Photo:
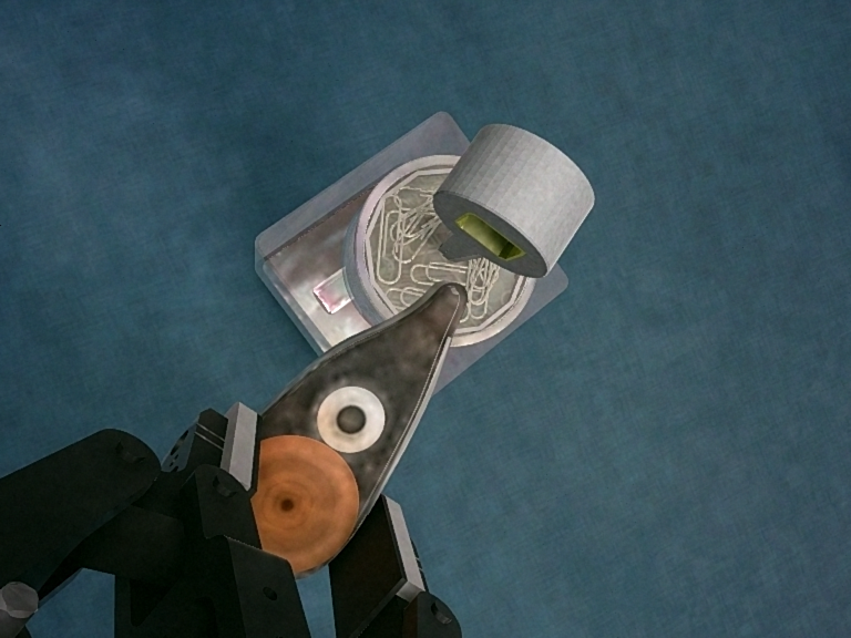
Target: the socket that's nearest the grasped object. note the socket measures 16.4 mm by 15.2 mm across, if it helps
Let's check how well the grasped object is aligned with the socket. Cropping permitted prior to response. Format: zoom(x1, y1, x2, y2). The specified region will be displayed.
zoom(300, 160, 610, 470)
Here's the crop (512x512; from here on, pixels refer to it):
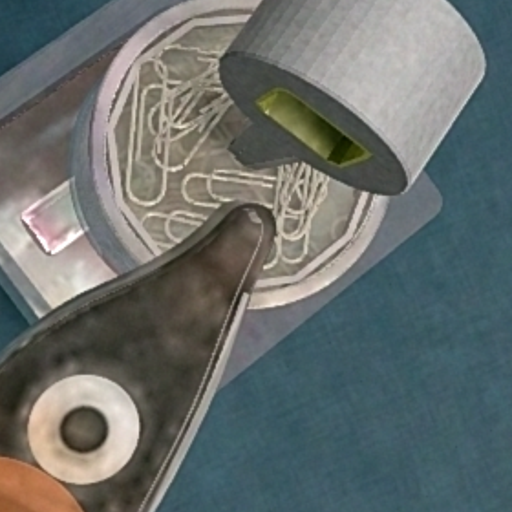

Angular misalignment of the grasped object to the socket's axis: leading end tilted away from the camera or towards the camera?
towards

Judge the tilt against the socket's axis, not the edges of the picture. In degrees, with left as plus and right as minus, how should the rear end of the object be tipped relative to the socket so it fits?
-3.7°

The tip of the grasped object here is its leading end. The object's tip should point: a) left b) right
a

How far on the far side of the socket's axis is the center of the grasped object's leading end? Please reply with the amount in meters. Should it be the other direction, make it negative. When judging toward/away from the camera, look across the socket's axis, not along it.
0.002

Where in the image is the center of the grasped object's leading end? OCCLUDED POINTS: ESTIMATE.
x=261, y=205

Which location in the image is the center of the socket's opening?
x=310, y=128

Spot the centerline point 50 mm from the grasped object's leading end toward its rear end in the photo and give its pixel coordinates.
x=61, y=458

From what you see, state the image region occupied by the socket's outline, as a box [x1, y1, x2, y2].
[256, 87, 369, 165]

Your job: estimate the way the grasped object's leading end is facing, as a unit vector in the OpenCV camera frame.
[0.62, -0.78, 0.03]

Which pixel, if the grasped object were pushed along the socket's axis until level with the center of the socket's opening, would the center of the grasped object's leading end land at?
x=310, y=133
